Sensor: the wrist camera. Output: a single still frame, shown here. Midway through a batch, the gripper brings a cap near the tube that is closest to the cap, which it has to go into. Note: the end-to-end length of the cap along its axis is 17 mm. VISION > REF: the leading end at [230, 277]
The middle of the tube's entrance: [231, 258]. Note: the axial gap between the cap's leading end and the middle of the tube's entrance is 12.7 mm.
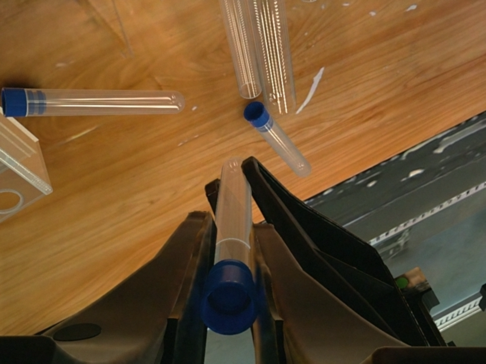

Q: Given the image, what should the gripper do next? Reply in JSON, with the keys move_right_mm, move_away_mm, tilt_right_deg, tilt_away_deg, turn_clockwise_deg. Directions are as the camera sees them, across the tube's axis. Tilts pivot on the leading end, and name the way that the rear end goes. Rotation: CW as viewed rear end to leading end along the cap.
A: {"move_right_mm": 0.0, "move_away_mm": 1.6, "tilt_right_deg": 0, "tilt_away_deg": 6, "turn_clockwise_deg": 0}
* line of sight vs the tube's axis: 29 degrees
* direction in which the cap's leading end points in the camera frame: [0.00, -0.25, 0.97]
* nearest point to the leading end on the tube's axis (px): [230, 282]
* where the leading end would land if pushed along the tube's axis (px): [231, 252]
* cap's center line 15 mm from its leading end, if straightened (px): [228, 311]
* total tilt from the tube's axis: 6 degrees
